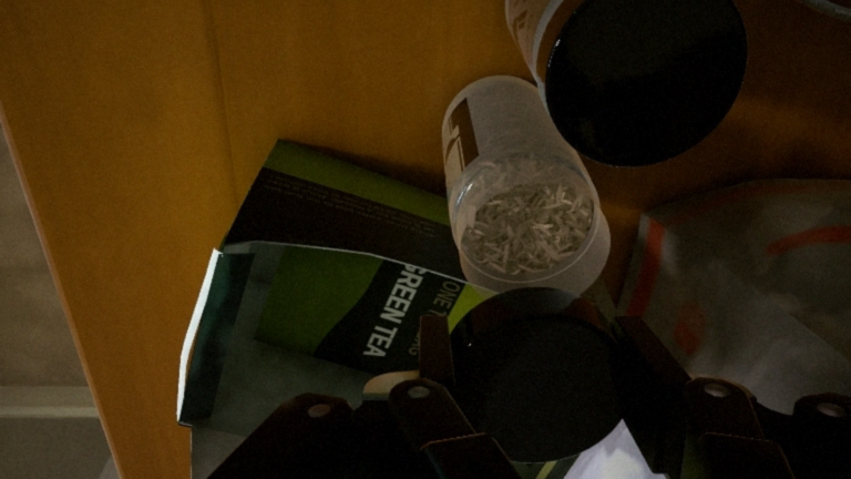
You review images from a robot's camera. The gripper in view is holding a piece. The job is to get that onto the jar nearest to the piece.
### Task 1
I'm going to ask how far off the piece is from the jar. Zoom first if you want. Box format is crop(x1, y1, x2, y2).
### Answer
crop(270, 19, 730, 479)
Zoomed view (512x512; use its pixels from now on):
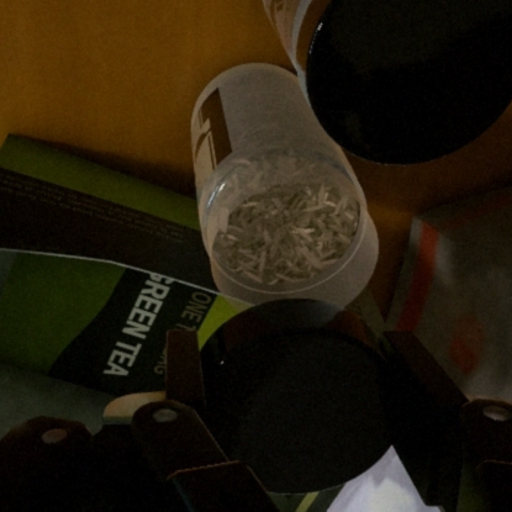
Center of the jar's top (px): (285, 227)
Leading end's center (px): (290, 382)
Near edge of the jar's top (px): (266, 153)
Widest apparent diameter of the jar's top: 167 px
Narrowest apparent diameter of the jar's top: 141 px
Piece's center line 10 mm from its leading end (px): (296, 410)
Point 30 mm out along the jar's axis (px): (305, 295)
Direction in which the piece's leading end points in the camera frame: [0.01, -0.45, 0.89]
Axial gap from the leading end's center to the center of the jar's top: 33 mm
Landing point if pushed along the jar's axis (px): (271, 299)
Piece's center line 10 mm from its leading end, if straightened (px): (297, 413)

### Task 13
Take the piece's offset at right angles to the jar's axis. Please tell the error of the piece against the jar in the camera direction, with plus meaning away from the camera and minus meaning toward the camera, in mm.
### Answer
+21 mm

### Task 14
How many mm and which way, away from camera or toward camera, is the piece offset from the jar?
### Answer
21 mm away from the camera.

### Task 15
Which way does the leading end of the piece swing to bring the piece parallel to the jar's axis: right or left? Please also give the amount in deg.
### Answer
0 deg

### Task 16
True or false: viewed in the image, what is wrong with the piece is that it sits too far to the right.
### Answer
False

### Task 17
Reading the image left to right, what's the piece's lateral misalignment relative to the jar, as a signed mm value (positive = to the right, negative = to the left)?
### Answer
-8 mm

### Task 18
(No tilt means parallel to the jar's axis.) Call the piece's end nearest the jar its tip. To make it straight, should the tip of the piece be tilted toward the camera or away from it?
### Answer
The tip should be tilted 4° toward the camera.

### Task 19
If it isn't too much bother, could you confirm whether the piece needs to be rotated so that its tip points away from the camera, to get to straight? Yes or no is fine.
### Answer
No
